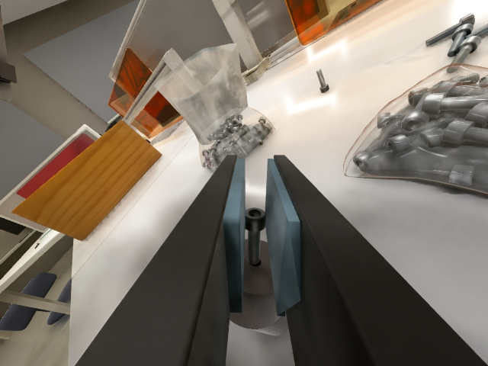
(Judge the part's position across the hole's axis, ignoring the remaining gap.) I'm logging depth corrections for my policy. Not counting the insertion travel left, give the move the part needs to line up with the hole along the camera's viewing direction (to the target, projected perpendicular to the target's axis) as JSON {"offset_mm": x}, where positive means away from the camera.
{"offset_mm": 2}
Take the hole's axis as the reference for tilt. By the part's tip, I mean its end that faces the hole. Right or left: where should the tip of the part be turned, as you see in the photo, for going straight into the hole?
left
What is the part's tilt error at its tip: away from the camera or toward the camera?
The tip is off by 5° away from the camera.
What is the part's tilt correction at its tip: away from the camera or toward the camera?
The tip needs 5° toward the camera.
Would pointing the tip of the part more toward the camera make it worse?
No
